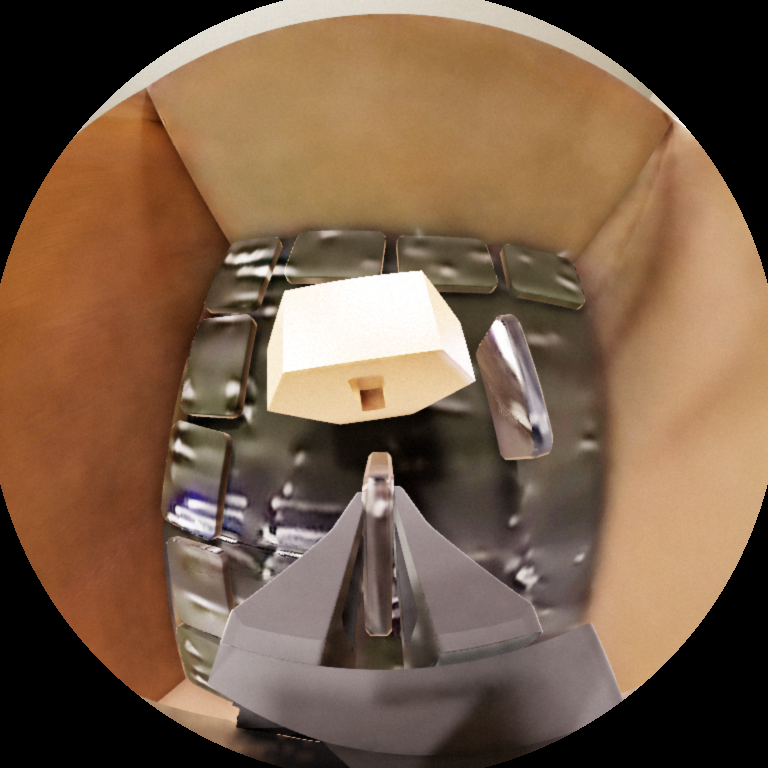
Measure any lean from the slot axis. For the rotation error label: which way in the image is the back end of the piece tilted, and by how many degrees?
Left, 8°
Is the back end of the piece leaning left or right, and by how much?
Left, 8°
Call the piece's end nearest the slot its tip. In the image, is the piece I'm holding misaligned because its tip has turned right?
Yes
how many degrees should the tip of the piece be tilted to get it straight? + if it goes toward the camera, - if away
-14°
